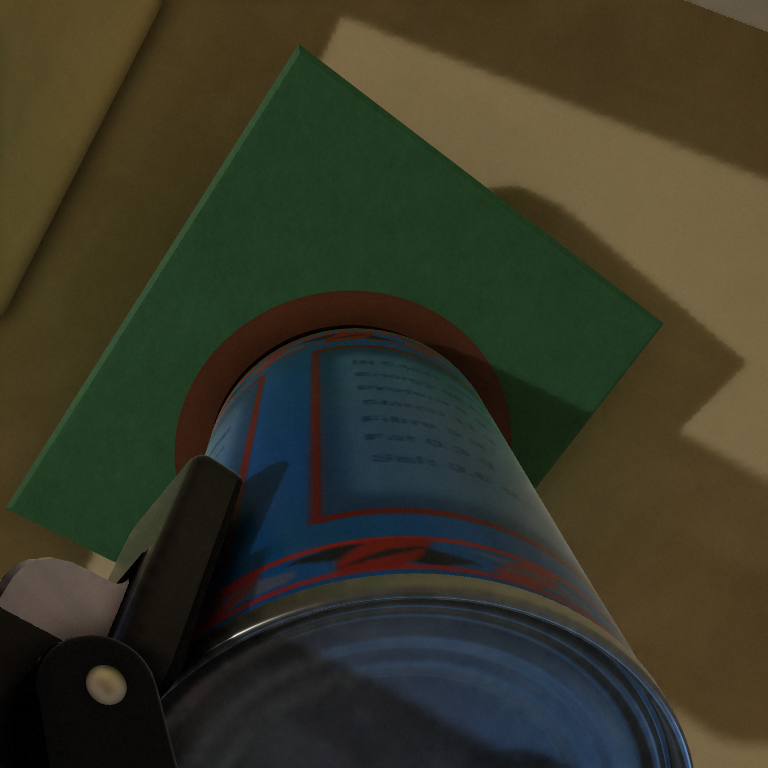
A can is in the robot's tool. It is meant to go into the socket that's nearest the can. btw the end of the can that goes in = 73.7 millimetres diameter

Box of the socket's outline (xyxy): [209, 325, 479, 576]
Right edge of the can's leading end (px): (491, 431)
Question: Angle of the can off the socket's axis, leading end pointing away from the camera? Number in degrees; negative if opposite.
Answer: 0
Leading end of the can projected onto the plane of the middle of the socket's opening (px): (348, 447)
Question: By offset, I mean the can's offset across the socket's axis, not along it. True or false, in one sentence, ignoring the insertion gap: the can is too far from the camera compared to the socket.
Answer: False, it is not too far from the camera.
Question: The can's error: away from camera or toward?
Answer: Toward the camera.
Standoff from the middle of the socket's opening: 12.5 mm
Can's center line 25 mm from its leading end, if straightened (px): (365, 509)
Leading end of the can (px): (353, 465)
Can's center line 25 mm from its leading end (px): (359, 511)
